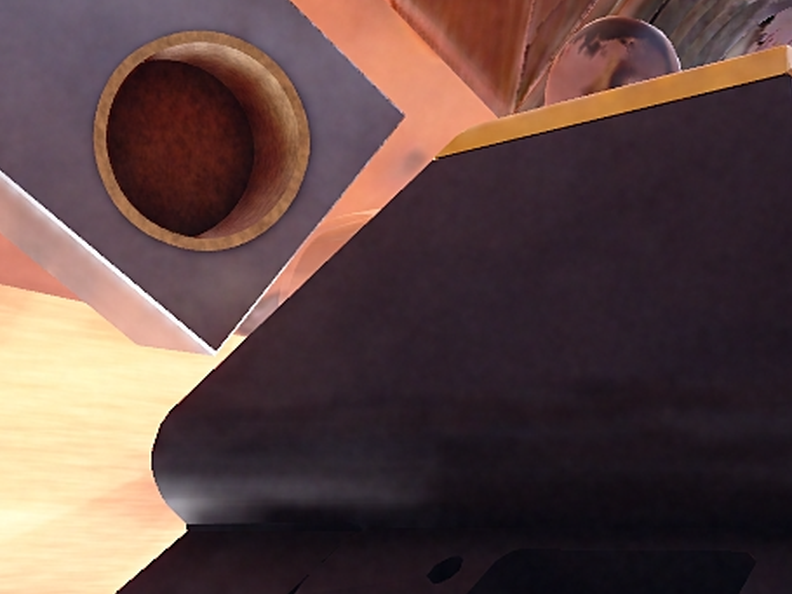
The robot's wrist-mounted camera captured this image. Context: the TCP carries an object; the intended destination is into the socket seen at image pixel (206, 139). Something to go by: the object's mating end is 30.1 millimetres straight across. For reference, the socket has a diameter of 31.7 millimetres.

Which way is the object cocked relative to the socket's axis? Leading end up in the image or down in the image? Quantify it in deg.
2° up
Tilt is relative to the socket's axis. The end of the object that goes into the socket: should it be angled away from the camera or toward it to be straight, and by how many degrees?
Away from the camera, 9°
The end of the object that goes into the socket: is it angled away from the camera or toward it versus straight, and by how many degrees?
Toward the camera, 9°
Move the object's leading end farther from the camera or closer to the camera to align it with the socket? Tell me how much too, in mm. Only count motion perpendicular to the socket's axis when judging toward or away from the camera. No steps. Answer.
12.0 mm closer
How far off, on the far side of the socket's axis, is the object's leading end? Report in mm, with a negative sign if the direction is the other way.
12.0
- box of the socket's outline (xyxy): [106, 42, 298, 238]
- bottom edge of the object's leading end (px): (366,399)
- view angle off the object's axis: 34°
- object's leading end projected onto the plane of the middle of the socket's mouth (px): (291,303)
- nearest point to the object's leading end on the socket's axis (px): (266,124)
